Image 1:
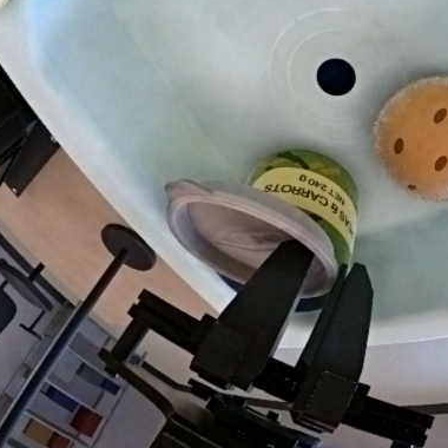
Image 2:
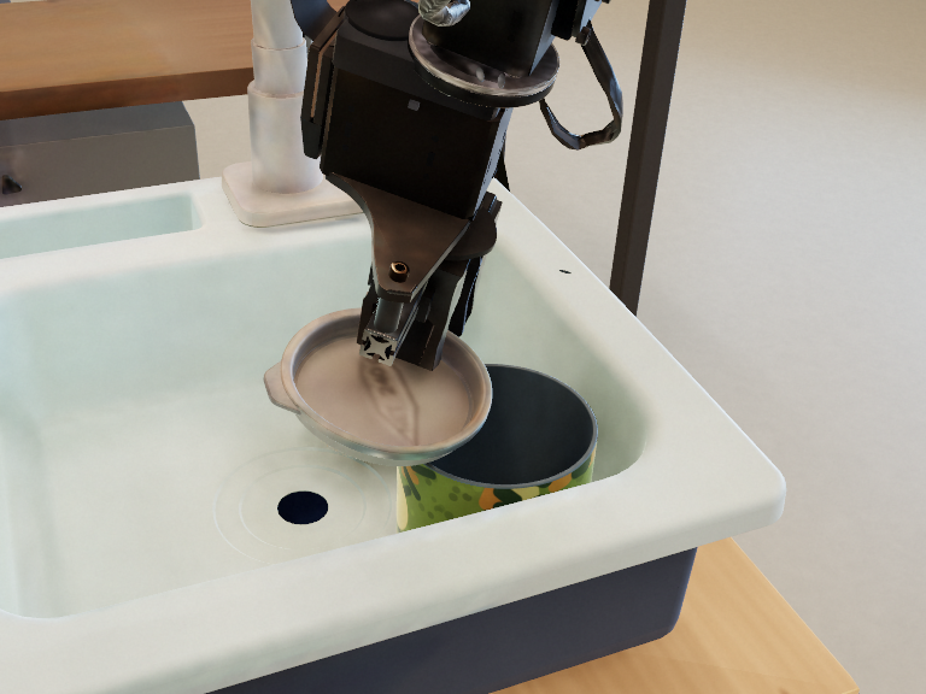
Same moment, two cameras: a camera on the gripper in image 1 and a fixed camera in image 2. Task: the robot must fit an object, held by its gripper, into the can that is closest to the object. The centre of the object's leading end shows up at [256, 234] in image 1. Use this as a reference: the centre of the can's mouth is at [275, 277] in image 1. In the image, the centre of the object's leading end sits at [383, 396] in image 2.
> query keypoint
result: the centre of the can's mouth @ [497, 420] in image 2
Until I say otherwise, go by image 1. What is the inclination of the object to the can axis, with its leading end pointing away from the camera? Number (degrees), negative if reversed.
-13

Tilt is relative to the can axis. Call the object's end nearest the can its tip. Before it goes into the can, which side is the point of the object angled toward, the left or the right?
It's angled toward the right.

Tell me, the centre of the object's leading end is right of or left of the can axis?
left

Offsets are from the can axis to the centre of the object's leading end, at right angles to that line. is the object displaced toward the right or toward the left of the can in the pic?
toward the left

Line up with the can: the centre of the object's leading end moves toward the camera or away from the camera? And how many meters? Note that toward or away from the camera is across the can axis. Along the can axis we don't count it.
away, 0.034 m

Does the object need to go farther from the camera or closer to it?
Farther from the camera, by 34 mm.
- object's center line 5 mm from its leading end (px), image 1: [251, 245]
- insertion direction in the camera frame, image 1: [0.33, -0.58, 0.74]
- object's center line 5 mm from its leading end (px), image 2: [386, 385]
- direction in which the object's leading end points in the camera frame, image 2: [-0.23, 0.74, 0.64]
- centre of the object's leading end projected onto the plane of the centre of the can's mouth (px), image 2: [383, 415]
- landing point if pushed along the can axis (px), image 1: [262, 219]

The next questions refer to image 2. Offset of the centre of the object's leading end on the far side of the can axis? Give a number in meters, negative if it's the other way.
0.000

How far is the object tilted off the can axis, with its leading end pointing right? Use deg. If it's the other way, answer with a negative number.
-11
